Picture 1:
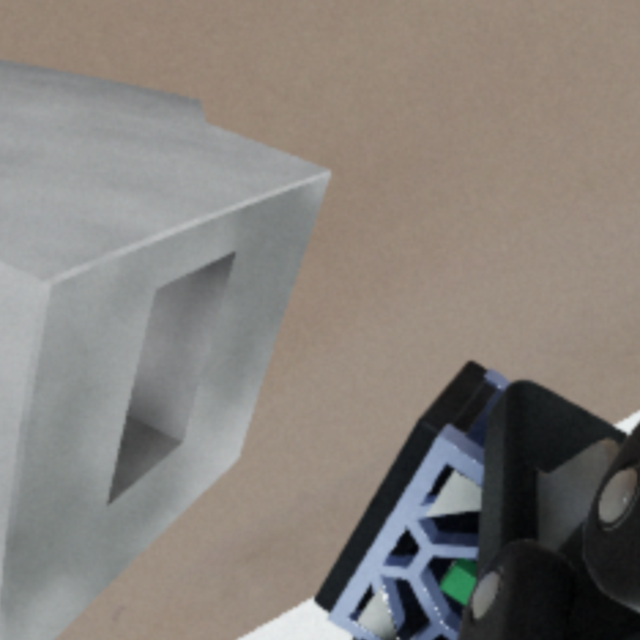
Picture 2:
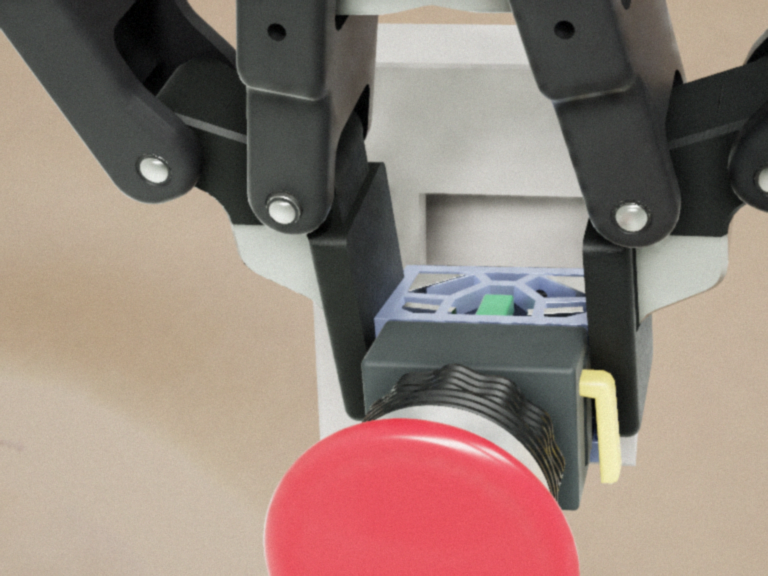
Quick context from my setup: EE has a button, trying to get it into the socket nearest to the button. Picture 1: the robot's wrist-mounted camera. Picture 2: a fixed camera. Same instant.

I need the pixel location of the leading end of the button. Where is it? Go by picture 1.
(389, 481)

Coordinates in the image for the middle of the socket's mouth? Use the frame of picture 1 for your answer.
(170, 376)

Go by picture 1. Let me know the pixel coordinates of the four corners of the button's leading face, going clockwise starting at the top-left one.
(470, 356), (368, 528), (309, 603), (418, 417)

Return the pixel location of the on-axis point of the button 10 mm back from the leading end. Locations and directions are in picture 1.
(450, 521)

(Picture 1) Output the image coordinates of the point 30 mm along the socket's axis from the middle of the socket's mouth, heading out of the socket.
(349, 462)

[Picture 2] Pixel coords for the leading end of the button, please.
(515, 324)

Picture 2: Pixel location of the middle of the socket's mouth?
(512, 253)

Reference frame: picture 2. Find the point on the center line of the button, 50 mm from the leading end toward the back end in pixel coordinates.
(457, 468)

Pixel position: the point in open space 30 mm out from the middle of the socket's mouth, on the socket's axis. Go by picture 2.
(504, 323)

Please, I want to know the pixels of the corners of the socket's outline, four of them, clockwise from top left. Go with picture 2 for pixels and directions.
(418, 192), (608, 197), (603, 313), (420, 306)

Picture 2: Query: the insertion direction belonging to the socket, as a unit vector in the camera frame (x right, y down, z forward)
[0.13, -0.43, 0.89]

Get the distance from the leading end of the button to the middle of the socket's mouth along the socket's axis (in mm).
37 mm

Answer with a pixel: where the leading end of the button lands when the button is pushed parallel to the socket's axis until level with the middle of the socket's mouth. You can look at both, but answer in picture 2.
(523, 237)

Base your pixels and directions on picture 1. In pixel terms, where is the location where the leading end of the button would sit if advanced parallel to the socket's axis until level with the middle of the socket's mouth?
(162, 371)

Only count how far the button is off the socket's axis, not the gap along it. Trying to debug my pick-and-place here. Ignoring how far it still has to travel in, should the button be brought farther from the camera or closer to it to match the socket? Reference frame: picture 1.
Farther

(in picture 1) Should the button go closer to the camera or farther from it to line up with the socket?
Farther

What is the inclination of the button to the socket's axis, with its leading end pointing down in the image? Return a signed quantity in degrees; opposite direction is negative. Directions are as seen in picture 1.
-7

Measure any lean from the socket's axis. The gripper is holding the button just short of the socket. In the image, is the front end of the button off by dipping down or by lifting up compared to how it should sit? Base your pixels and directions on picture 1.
up

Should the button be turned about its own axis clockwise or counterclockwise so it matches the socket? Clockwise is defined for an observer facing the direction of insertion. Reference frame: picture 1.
Clockwise

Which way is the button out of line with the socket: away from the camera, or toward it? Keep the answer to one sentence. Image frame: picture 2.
It is out of line toward the camera.

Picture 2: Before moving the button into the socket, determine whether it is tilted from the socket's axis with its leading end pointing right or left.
Right

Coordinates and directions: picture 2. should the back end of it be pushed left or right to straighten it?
right
